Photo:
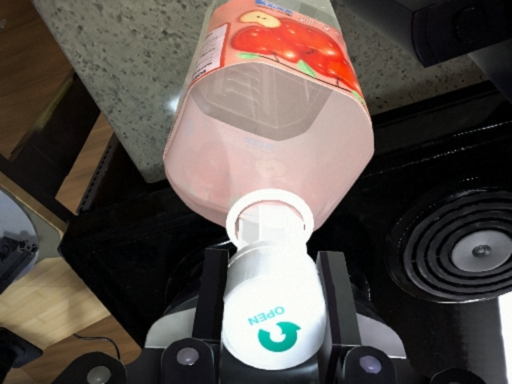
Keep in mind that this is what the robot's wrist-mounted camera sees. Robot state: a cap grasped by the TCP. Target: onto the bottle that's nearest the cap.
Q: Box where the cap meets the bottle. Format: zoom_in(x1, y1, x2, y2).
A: zoom_in(110, 130, 360, 380)
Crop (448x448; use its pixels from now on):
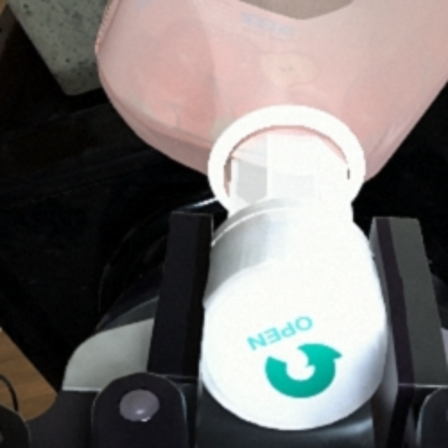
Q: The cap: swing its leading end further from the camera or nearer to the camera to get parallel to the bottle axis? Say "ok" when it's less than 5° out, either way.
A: Nearer
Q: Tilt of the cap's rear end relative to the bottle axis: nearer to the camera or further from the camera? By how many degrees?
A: 18° nearer
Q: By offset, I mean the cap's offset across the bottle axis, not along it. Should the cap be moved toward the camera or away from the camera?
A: away from the camera
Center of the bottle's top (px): [289, 241]
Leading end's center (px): [288, 277]
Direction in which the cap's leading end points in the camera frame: [-0.01, -0.33, 0.94]
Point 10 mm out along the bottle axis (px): [289, 281]
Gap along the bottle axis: 13.9 mm
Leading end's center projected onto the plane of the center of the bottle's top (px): [287, 221]
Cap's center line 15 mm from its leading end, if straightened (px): [290, 349]
